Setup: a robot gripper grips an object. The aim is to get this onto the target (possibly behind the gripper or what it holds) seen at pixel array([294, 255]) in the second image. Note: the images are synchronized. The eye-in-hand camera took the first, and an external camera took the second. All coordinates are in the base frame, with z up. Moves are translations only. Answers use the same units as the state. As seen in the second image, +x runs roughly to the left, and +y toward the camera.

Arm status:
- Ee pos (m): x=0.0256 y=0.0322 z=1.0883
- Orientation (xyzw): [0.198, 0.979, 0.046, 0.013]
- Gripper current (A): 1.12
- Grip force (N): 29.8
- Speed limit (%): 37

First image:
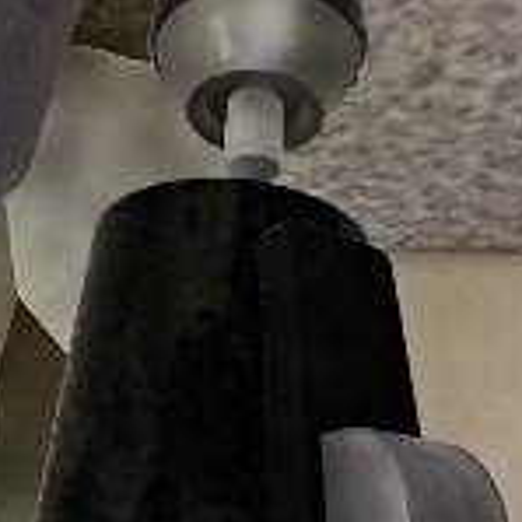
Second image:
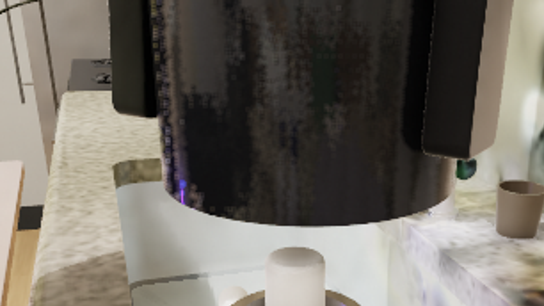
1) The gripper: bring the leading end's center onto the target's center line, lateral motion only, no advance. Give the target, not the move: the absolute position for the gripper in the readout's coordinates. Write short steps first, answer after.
Now at x=0.0256 y=0.0322 z=1.0883
Move by x=0.0033 y=-0.0026 z=0.0000
x: 0.0256 + 0.0033 = 0.0289
y: 0.0322 - 0.0026 = 0.0296
z: 1.0883 + 0.0000 = 1.0883
=> x=0.0289 y=0.0296 z=1.0883
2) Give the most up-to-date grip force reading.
29.8 N
